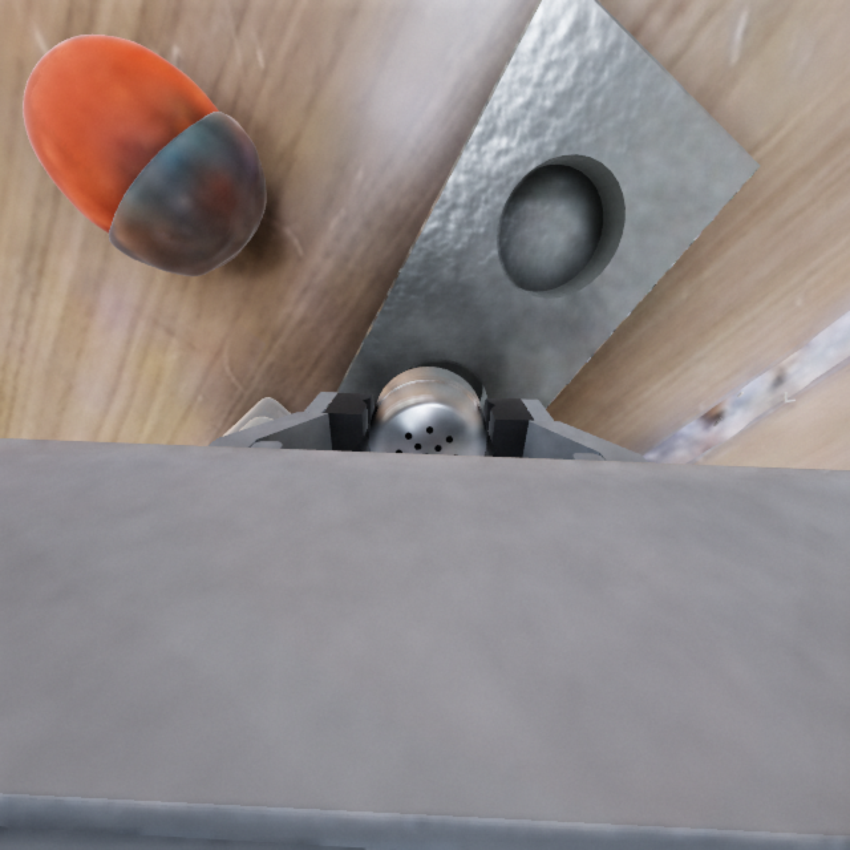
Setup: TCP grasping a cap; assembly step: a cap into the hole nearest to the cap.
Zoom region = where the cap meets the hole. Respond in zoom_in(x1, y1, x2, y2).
zoom_in(300, 250, 540, 490)
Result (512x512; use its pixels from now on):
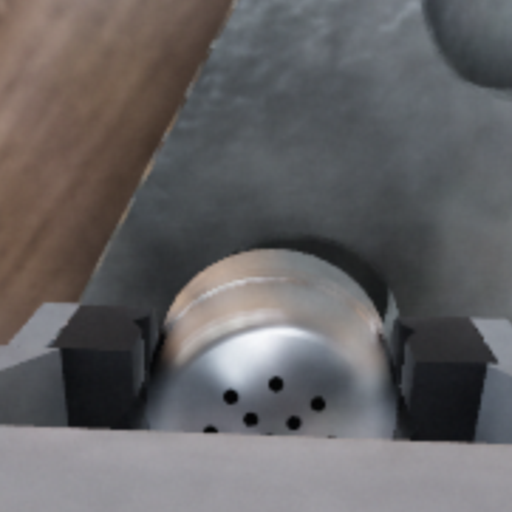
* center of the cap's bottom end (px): (272, 359)
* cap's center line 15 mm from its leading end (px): (271, 409)
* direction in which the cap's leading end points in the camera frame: [0.02, -0.43, 0.90]
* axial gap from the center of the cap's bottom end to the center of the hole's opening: 14.1 mm
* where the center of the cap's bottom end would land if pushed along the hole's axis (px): (274, 318)

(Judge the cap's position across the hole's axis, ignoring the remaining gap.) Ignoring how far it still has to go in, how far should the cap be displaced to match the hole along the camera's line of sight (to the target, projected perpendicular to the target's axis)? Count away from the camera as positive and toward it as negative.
+2.5 mm

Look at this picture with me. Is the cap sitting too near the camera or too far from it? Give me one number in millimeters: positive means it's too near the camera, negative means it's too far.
+2.5 mm

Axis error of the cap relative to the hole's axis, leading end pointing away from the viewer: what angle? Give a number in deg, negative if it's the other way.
+3.6

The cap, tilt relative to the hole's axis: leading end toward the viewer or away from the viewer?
away

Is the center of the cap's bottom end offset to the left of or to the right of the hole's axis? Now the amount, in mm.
3.3 mm left

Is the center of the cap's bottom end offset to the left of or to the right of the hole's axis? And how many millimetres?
3.3 mm left
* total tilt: 3.7 deg
